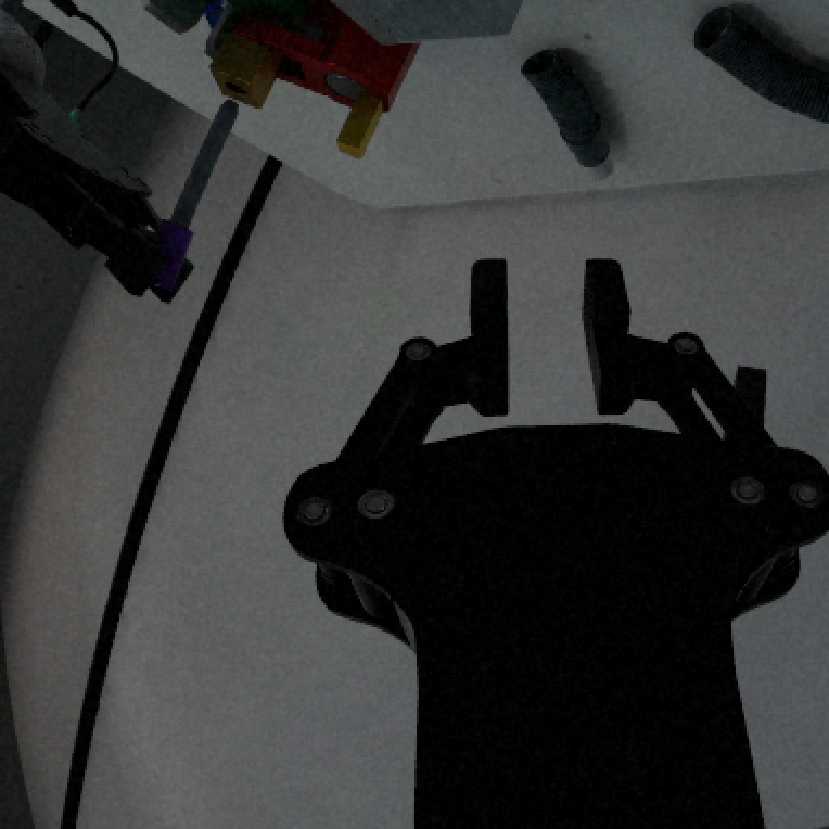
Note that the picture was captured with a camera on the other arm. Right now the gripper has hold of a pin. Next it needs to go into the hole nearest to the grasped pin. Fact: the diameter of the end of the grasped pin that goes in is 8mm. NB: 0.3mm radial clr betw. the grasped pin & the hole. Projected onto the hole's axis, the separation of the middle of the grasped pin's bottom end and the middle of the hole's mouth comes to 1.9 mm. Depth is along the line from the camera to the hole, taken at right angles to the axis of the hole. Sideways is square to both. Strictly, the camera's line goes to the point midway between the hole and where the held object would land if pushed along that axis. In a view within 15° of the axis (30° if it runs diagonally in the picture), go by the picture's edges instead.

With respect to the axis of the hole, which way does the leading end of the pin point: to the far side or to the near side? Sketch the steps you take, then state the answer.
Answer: If it were straight, the pin would be seen about 73° from end-on
It's seen about 82° from end-on
Its rear end leans 82 - 73 = 9° to the far side, so its leading end points to the near side
So: Near side

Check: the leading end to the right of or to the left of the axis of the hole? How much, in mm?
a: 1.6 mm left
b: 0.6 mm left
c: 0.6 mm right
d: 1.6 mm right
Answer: d

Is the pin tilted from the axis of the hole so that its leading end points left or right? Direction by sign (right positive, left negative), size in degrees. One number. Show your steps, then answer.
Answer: Leading end at (233, 101)
50 mm back along its center line: (180, 220)
If it were straight, that would be at (177, 217)
The difference has a component of 3.9 px right
At about 2.57 px/mm, that's 3.9 / 2.57 = 1.5 mm
Its rear end leans asin(1.5 / 50) = 2° that way, so its leading end points left
So: -2

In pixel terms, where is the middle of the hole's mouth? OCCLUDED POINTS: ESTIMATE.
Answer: (235, 89)

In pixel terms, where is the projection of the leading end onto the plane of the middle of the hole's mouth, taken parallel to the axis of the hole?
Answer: (235, 97)

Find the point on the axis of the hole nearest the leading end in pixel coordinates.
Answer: (232, 93)
